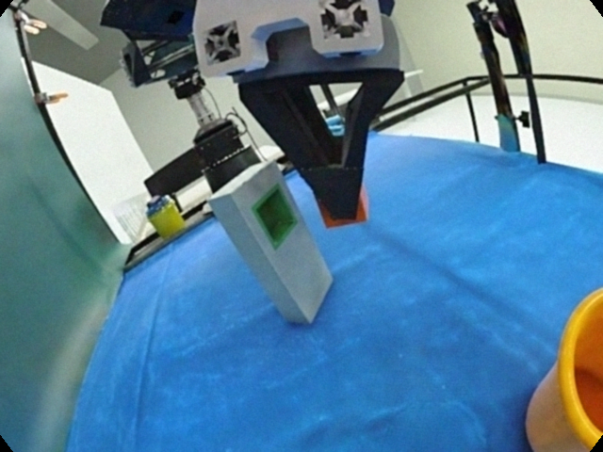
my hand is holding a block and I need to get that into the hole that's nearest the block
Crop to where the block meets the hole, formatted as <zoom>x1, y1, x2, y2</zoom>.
<zoom>220, 130, 380, 290</zoom>
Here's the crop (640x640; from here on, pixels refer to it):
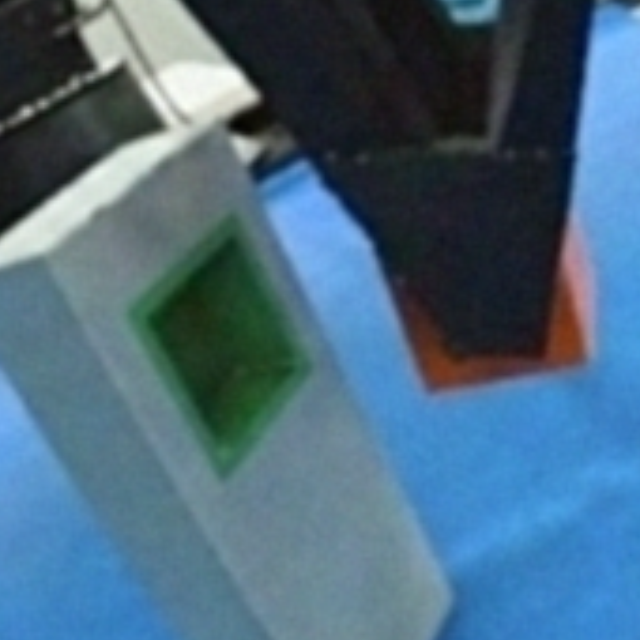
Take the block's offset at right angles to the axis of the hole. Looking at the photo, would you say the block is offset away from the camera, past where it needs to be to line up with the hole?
Yes
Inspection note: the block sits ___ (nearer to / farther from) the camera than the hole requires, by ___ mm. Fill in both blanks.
Farther from, 9.6 mm
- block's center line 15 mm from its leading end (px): [508, 262]
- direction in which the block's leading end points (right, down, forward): [-0.91, 0.18, 0.38]
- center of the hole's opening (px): [228, 342]
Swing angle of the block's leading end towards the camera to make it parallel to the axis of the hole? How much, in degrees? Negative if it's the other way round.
-13
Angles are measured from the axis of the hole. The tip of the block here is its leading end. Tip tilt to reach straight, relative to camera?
13° away from the camera.
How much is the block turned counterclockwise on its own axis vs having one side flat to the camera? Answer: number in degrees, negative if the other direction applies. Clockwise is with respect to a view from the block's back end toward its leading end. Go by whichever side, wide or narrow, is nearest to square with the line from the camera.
24
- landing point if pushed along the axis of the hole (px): [261, 311]
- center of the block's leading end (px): [412, 283]
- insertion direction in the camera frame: [-0.81, 0.10, 0.57]
